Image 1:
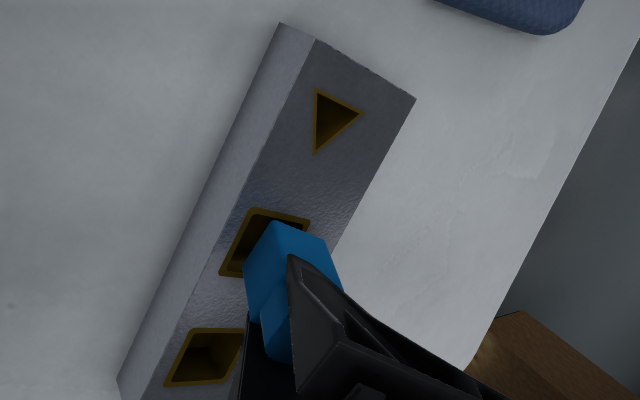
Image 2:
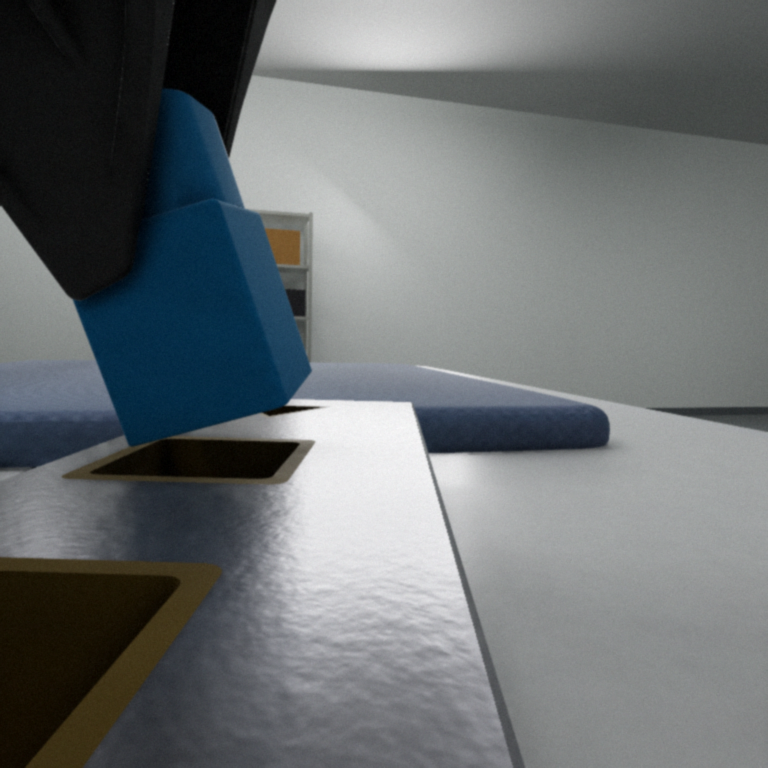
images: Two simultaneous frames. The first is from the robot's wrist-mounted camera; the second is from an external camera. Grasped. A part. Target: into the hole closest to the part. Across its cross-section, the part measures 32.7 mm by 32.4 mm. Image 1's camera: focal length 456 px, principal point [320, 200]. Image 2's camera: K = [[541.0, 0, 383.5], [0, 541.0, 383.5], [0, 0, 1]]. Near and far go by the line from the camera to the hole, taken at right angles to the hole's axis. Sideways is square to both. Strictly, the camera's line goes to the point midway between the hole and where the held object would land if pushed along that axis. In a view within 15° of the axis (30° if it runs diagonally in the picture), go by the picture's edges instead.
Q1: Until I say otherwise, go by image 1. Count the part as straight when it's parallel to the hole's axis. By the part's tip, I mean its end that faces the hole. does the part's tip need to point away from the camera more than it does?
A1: no
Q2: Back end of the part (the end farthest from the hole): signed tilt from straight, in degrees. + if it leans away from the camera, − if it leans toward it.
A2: -11°
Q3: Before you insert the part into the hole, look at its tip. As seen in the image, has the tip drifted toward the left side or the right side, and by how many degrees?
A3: The right side, 15 degrees
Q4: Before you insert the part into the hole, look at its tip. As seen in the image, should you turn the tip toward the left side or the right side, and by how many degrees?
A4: The left side, 15 degrees
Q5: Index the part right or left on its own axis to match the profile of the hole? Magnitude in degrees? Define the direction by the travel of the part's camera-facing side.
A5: Left, 2°
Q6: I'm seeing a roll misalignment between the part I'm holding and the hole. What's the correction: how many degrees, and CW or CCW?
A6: 2° CCW
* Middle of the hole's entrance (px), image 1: [266, 246]
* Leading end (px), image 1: [283, 254]
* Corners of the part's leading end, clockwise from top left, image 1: [272, 218], [326, 240], [294, 286], [240, 268]
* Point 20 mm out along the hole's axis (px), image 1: [284, 268]
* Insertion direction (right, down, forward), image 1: [-0.53, -0.47, 0.71]
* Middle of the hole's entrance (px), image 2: [208, 455]
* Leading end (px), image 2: [230, 405]
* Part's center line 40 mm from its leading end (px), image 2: [165, 219]
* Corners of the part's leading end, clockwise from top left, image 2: [124, 449], [189, 403], [313, 370], [286, 406]
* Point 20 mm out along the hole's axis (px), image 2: [208, 362]
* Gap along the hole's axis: 10.6 mm
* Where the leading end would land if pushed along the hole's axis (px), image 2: [231, 453]
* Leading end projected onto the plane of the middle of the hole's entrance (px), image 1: [274, 243]
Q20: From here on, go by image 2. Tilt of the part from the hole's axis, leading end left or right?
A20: Right
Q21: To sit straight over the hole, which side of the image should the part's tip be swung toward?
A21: Left
